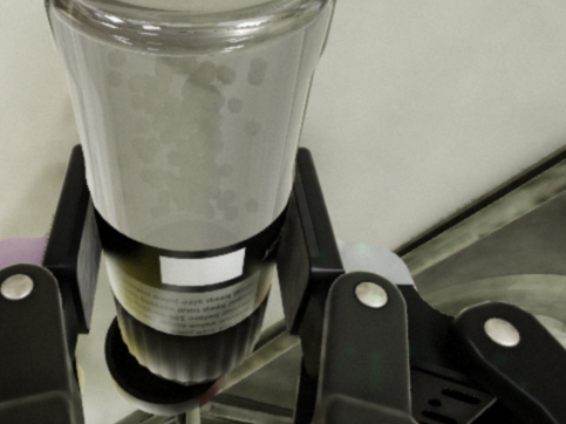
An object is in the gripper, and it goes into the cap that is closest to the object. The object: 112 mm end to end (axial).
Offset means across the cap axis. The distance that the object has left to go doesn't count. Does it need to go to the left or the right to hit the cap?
left
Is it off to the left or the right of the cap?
right
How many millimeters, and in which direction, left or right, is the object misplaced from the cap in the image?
8.0 mm, right
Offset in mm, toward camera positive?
1.0 mm
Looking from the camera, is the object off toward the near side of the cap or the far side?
Near side
